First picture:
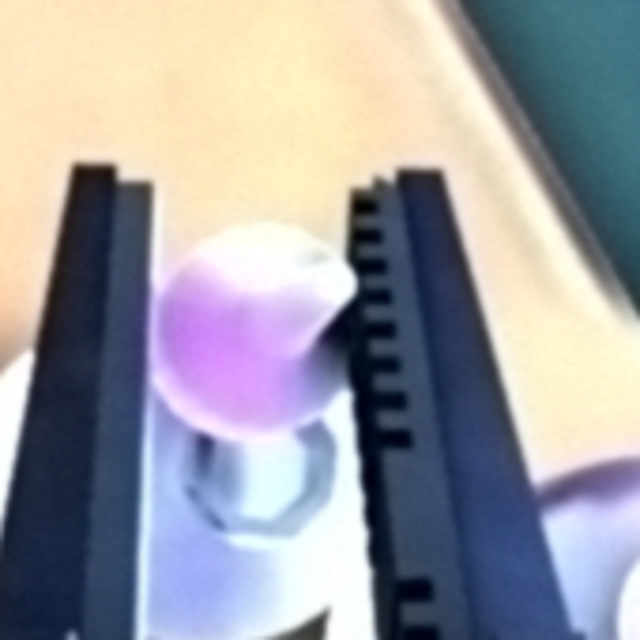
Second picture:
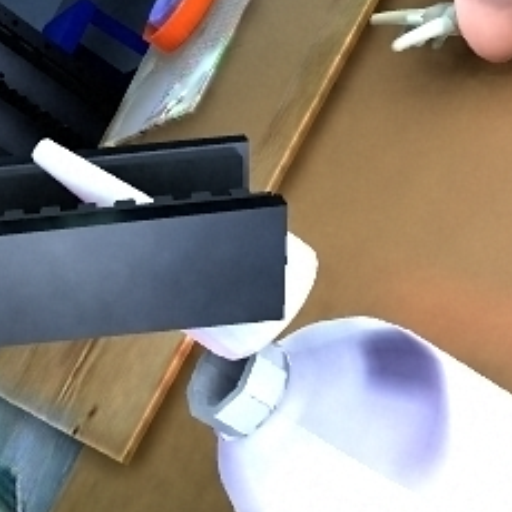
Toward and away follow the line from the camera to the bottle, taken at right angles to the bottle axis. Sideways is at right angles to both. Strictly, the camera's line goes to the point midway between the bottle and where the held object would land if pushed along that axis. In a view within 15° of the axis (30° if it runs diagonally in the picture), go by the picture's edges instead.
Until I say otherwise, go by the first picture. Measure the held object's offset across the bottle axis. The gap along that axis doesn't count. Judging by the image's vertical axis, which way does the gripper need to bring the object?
Down
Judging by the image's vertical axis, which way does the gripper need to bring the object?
Down
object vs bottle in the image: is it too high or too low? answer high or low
high
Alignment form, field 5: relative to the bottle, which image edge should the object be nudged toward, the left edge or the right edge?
Right edge
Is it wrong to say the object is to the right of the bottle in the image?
Yes
